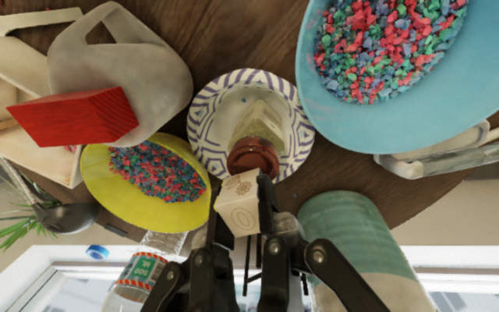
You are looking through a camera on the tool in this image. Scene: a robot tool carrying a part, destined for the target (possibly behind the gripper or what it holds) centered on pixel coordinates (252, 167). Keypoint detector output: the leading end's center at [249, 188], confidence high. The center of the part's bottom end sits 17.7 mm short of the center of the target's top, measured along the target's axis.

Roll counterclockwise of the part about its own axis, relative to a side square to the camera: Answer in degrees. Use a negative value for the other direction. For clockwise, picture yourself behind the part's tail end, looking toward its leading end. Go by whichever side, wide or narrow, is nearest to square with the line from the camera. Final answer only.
31
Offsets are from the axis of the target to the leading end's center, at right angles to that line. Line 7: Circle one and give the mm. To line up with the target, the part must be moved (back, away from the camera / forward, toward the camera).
Forward, toward the camera, 6.5 mm
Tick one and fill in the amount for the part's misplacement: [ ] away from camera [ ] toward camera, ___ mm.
Away from camera, 6.5 mm
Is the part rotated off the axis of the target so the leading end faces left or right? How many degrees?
1° right
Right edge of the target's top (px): [279, 171]
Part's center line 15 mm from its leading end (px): [247, 201]
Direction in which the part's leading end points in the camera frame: [0.11, -0.49, 0.87]
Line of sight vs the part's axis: 40°
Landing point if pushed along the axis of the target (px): [251, 173]
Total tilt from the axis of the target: 4°
